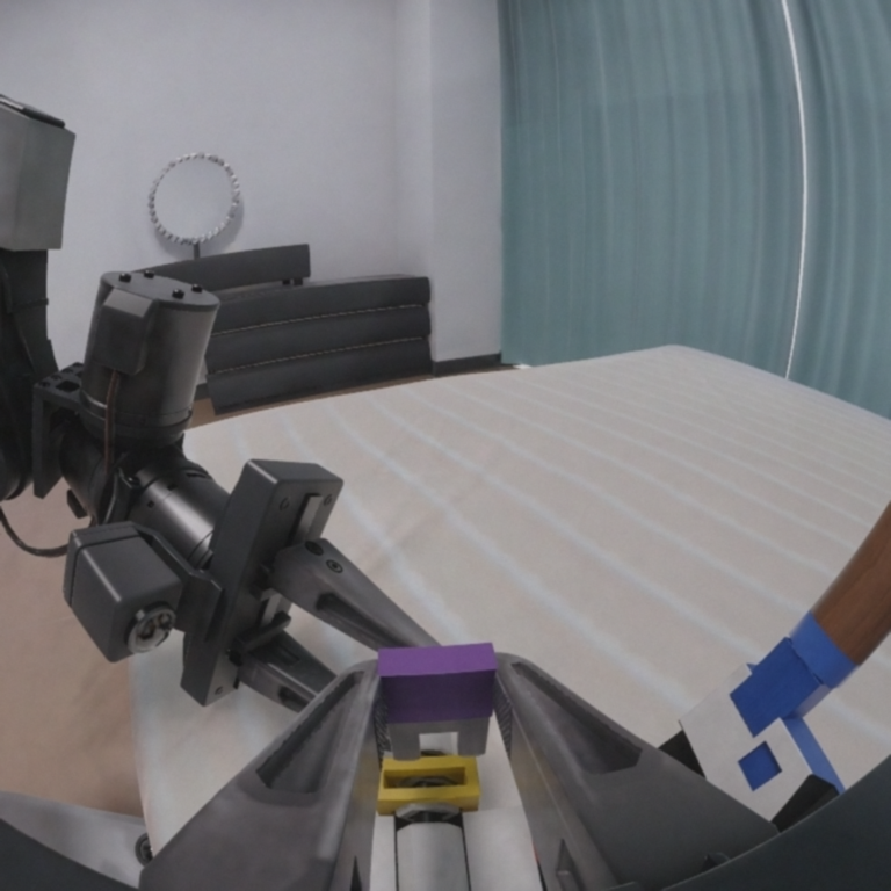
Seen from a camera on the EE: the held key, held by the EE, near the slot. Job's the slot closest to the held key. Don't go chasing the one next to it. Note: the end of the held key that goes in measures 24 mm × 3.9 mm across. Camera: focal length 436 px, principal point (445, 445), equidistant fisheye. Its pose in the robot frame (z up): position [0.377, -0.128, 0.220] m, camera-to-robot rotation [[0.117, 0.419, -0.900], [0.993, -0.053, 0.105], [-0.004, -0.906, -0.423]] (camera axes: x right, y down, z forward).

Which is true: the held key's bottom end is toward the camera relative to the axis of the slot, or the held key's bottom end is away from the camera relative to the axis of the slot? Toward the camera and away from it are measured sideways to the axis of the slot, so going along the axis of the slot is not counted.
Toward

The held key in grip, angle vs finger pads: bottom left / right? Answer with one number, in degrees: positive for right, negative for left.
0.0

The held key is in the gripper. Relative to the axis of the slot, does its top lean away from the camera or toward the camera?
Away

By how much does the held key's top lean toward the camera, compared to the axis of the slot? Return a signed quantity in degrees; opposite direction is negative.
-4.6

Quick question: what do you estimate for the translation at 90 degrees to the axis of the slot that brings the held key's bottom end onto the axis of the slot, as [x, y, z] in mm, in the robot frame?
[-0.8, -4.5, 0.0]

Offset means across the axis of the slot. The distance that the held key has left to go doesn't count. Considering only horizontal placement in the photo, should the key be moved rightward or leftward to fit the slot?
It should be moved leftward.

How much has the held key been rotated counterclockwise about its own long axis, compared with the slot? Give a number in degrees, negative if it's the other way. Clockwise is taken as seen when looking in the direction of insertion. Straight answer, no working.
0.6

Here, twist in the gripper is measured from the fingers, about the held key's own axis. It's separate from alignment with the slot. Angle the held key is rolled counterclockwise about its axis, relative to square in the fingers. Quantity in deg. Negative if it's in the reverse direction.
1.2

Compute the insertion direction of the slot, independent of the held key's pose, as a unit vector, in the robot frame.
[0.00, 0.00, -1.00]
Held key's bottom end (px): (439, 757)
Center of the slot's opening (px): (424, 778)
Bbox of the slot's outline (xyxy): [383, 766, 467, 788]
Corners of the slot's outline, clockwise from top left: (383, 770), (465, 766), (467, 784), (383, 788)
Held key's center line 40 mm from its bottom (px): (437, 666)
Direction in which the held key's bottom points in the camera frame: [0.00, 0.94, 0.35]
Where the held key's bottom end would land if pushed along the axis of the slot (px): (440, 779)
